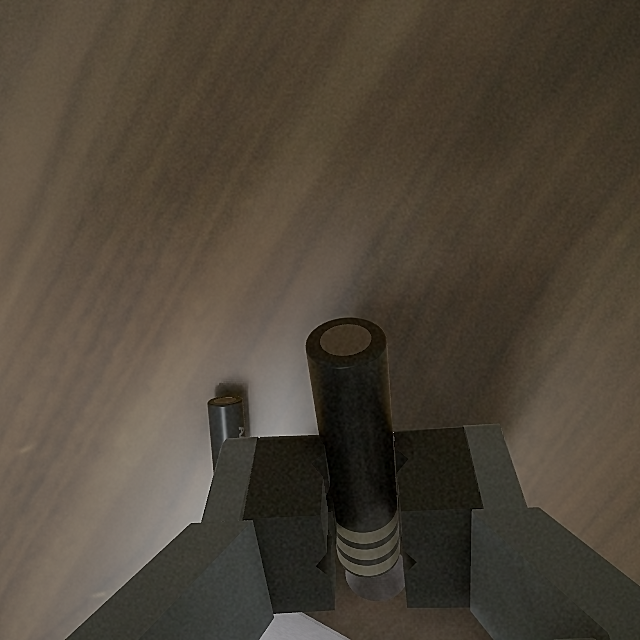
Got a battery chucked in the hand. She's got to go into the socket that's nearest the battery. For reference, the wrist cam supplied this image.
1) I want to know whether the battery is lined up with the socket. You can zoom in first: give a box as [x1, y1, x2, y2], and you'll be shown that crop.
[190, 330, 500, 640]
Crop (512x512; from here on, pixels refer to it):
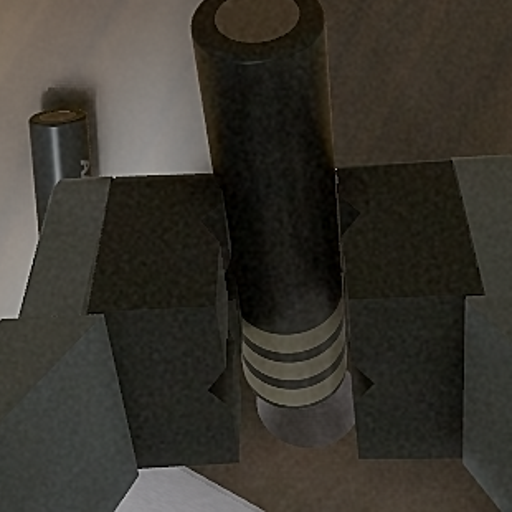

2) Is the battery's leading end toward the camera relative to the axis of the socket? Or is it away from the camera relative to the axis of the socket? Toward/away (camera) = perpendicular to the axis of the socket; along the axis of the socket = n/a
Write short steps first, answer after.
Leading end at [295, 371], socket at [308, 399]
Gap along the axis ≈ 9.0 mm
Pushed straight in, it lands at [299, 423]
Its miss has a component of 23.9 px toward the camera
Scale that way ≈ 8.64 px/mm
Offset = 23.9 / 8.64 = 2.8 mm
Answer: toward

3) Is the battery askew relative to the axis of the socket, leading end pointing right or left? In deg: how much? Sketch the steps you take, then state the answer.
Leading end at [295, 371]
30 mm back along its center line: [272, 154]
If it were straight, that would be at [279, 153]
The difference has a component of 7.2 px left
At about 12.06 px/mm, that's 7.2 / 12.06 = 0.6 mm
Its rear end leans asin(0.6 / 30) = 1° that way, so its leading end points right
Answer: right, 1°

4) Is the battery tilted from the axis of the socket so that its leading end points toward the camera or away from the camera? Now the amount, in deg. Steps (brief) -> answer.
If it were straight, the battery would be seen about 35° from end-on
It's seen about 35° from end-on
Its rear end leans 35 - 35 = 0°
Answer: 0°

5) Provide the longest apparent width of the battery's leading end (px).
103 px

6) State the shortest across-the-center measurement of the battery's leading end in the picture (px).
90 px

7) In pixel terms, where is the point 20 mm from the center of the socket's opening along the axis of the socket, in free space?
[300, 276]
